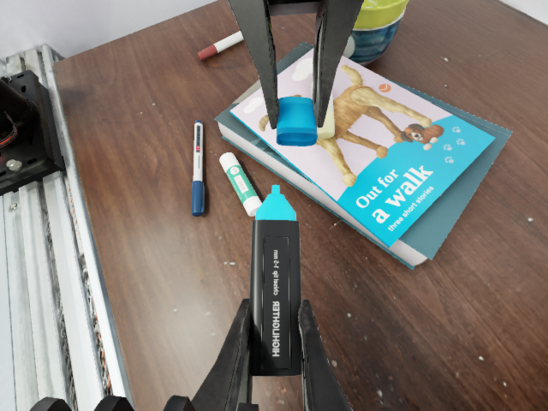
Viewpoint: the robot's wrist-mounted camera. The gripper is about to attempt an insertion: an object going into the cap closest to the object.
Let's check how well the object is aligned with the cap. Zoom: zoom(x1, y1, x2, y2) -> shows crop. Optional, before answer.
zoom(220, 120, 350, 250)
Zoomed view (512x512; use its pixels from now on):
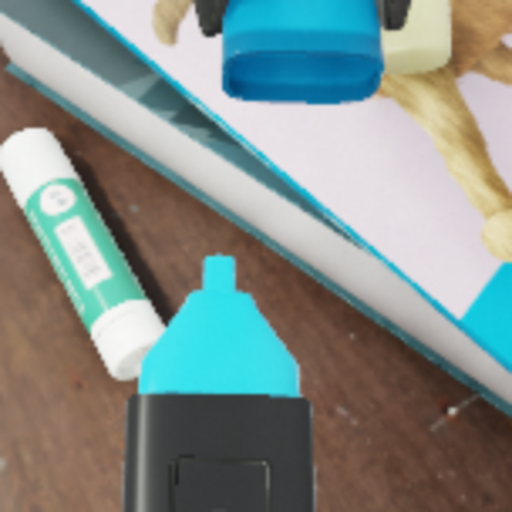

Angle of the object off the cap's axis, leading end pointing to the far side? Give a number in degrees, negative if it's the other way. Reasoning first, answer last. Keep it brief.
If it were straight, the object would be seen about 61° from end-on
It's seen about 62° from end-on
Its tail end leans 62 - 61 = 1° to the far side, so its leading end points to the near side
Answer: -1

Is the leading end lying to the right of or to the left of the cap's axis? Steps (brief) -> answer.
Leading end at (219, 255), cap at (302, 78)
Gap along the axis ≈ 31.4 mm
Pushed straight in, it lands at (217, 92)
Its miss has a component of 84.7 px left
Scale that way ≈ 5.95 px/mm
Offset = 84.7 / 5.95 = 14.2 mm
Answer: left

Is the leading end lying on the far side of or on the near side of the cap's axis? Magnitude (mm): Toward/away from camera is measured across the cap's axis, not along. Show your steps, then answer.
Leading end at (219, 255), cap at (302, 78)
Gap along the axis ≈ 31.4 mm
Pushed straight in, it lands at (217, 92)
Its miss has a component of 10.4 px to the far side
Scale that way ≈ 3.82 px/mm
Offset = 10.4 / 3.82 = 2.7 mm
Answer: 2.7 mm to the far side
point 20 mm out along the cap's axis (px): (307, 180)
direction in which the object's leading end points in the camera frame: [0.01, -0.92, 0.40]
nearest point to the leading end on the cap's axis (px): (310, 243)
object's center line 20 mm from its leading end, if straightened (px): (220, 373)
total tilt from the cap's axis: 1°
